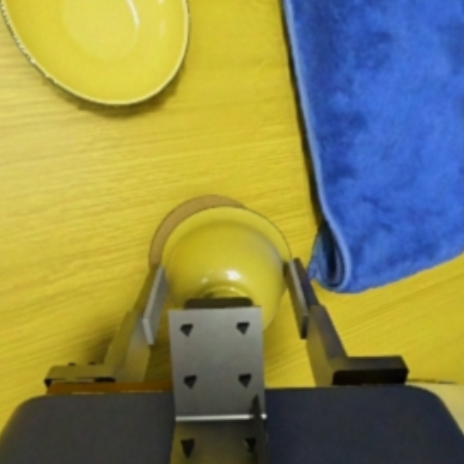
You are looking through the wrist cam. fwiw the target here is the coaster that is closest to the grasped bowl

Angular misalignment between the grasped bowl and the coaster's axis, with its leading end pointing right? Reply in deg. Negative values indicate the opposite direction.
25
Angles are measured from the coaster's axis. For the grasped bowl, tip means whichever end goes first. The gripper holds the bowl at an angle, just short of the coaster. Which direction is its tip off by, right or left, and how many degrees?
Right, 25 degrees
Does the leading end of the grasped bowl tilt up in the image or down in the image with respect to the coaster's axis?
Up
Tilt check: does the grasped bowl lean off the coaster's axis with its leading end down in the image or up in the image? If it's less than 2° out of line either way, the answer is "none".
Up
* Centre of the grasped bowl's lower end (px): [226, 269]
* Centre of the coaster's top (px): [212, 258]
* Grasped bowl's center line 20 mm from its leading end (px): [225, 282]
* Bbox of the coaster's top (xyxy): [149, 194, 265, 315]
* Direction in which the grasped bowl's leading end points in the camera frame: [0.02, -0.40, 0.92]
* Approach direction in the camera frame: [-0.42, -0.25, 0.88]
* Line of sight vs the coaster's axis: 27°
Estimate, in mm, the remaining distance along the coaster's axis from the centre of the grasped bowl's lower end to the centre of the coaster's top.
Unclear from this far: probably 18 to 45 mm. A closer look would settle it.
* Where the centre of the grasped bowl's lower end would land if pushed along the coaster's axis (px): [211, 258]
